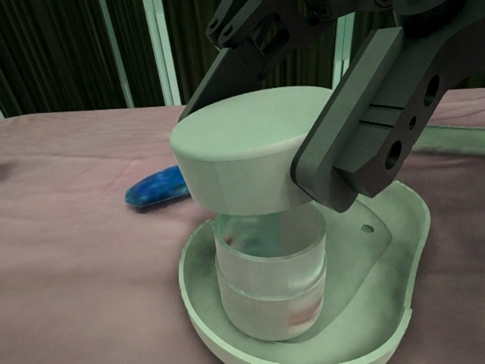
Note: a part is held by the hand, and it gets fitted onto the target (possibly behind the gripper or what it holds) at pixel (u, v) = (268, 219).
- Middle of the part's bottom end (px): [263, 163]
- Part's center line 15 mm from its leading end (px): [255, 123]
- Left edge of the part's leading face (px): [189, 175]
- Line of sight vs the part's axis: 61°
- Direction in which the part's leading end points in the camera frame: [0.21, 0.82, 0.53]
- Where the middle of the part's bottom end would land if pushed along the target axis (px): [265, 222]
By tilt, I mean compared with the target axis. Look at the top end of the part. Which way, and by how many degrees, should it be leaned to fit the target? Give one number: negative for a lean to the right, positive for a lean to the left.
-7°
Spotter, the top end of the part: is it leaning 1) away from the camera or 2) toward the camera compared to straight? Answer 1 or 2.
2
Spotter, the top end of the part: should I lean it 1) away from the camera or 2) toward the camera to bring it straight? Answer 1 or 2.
1
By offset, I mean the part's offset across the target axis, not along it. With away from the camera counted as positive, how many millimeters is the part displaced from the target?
-1.8 mm
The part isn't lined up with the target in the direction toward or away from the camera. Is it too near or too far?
Too near
